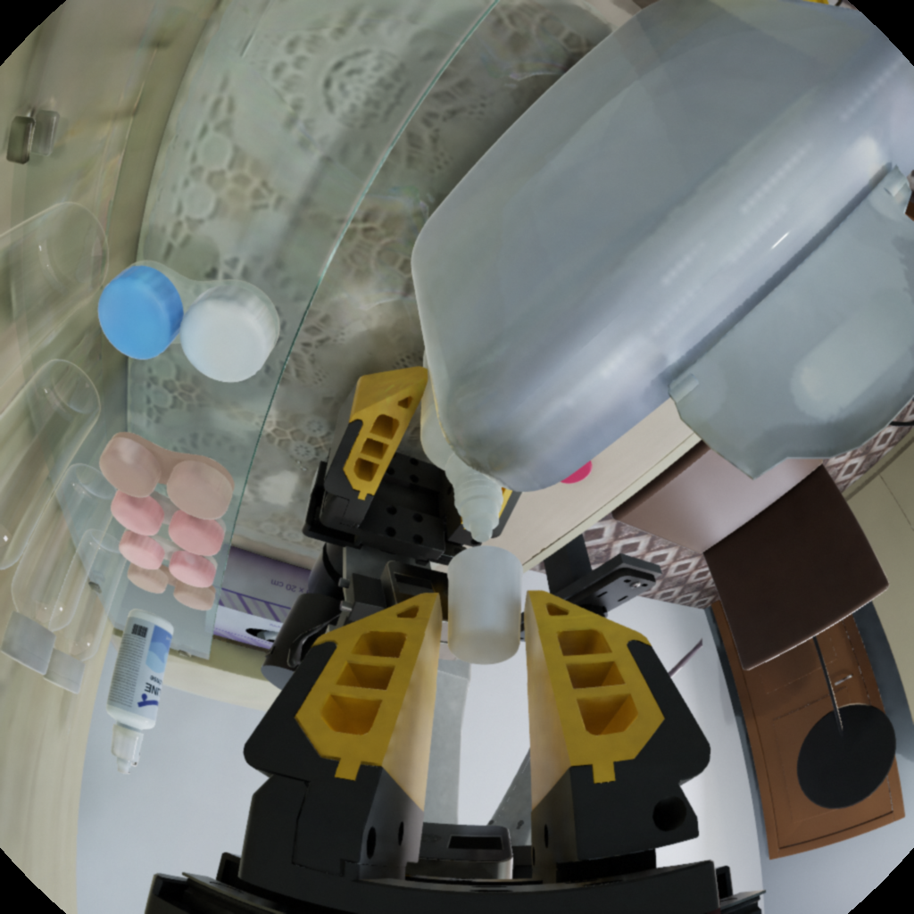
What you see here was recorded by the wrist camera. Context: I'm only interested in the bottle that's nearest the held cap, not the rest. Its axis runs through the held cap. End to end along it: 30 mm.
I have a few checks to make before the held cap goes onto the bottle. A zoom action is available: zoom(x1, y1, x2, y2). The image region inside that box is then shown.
zoom(440, 480, 610, 650)
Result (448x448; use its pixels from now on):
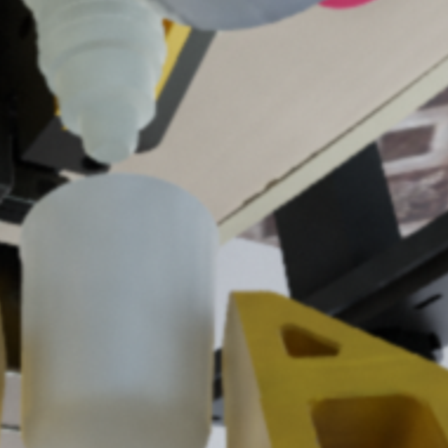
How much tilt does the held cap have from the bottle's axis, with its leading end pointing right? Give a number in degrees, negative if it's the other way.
5
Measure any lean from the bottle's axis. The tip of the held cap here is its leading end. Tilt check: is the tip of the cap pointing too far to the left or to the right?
right
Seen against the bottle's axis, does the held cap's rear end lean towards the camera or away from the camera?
Towards
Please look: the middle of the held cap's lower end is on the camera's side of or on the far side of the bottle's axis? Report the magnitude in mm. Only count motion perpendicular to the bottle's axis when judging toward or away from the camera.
Far side, 0.5 mm
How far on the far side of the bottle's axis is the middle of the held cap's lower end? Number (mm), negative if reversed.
0.5
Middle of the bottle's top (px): [111, 154]
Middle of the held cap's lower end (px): [119, 241]
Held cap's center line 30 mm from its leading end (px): [115, 445]
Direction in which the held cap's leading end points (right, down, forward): [0.06, -0.52, 0.85]
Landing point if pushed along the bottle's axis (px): [110, 156]
